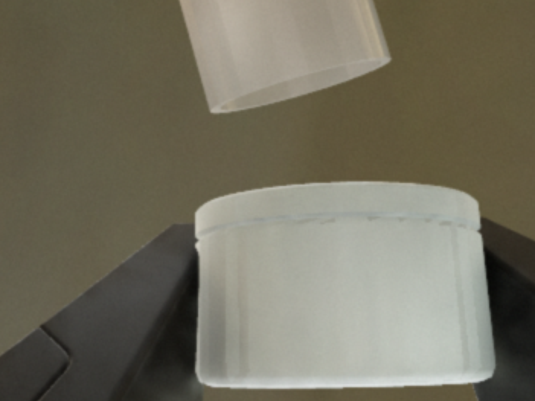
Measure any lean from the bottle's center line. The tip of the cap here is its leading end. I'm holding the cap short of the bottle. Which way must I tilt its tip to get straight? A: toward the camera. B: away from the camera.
A

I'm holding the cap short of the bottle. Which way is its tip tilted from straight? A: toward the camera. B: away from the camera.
B

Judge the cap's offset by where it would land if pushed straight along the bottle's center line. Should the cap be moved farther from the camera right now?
Yes

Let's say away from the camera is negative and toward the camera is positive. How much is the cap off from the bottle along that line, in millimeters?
+11 mm

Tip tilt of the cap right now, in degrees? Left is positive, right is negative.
-13°
